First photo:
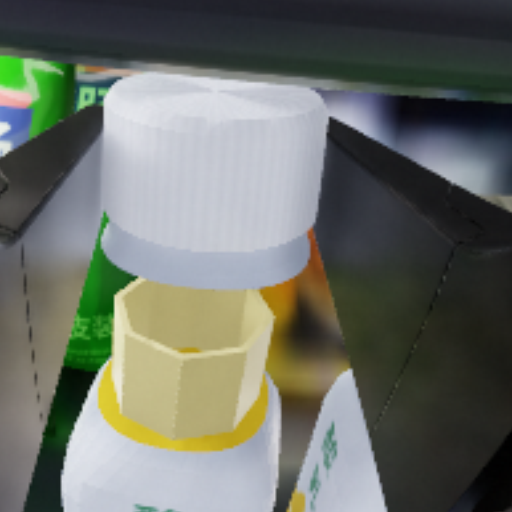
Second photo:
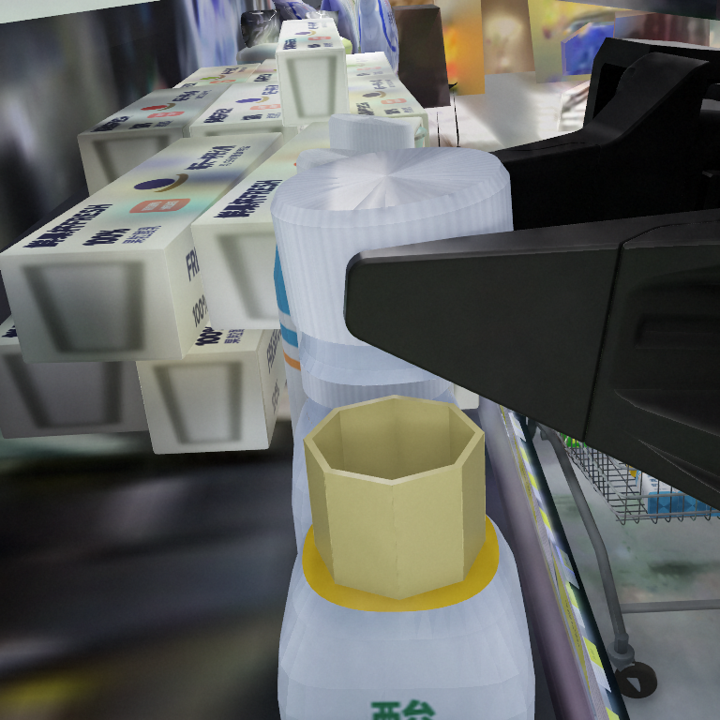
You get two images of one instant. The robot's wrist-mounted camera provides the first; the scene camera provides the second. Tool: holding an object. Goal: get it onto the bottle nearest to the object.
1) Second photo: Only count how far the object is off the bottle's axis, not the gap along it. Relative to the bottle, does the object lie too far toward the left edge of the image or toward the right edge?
It lies too far toward the right edge.
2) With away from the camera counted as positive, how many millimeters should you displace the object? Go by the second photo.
-1.2 mm
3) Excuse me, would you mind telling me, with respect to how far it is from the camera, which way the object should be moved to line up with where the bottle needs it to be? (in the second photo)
Nearer the camera
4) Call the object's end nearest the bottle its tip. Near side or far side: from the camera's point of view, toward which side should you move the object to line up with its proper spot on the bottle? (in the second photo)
Near side
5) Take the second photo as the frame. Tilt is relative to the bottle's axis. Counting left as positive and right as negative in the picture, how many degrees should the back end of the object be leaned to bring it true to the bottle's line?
-4°
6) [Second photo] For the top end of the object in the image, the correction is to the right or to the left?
right
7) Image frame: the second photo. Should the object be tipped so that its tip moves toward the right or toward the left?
Its tip should move toward the left.
